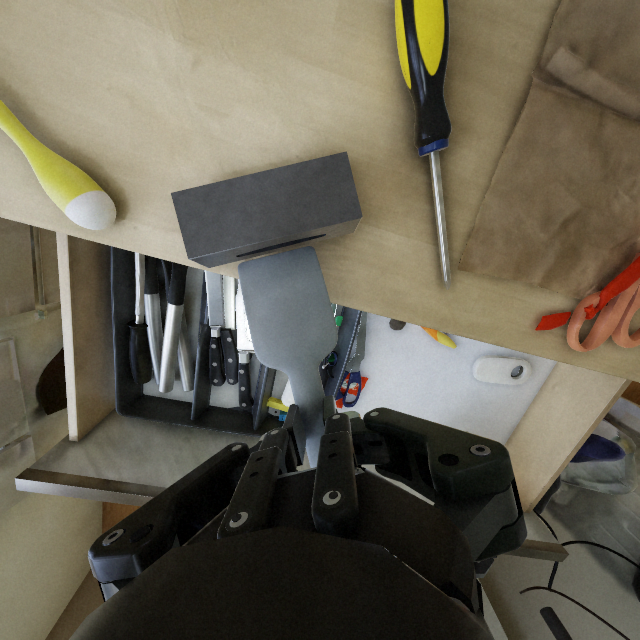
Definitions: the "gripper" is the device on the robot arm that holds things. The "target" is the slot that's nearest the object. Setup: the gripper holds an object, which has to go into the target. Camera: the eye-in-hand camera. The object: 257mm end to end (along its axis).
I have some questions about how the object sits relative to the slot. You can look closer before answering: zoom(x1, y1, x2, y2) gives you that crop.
zoom(160, 180, 420, 440)
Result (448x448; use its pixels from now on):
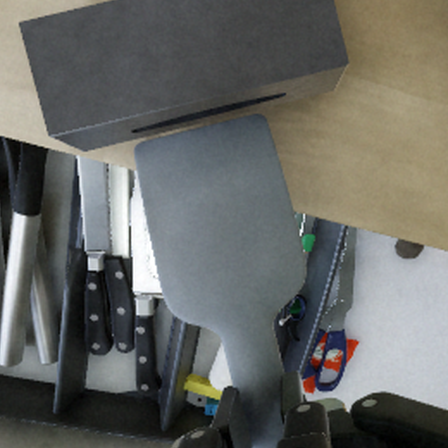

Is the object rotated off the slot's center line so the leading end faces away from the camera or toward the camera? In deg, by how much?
away, 6°

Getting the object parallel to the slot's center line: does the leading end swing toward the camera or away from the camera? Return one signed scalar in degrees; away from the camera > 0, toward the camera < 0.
-6

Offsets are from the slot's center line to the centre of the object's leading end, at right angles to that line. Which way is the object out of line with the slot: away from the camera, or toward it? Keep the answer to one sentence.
It is out of line away from the camera.

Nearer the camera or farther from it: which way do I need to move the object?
Nearer the camera.

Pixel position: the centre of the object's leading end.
(198, 127)

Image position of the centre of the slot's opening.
(209, 112)

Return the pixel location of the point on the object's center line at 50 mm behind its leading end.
(228, 249)

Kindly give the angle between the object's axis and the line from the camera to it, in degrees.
69°

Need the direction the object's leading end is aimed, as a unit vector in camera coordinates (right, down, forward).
[-0.25, -0.97, 0.07]

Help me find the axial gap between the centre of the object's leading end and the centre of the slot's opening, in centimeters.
0.3 cm

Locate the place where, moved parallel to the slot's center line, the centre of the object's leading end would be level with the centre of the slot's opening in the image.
(196, 120)
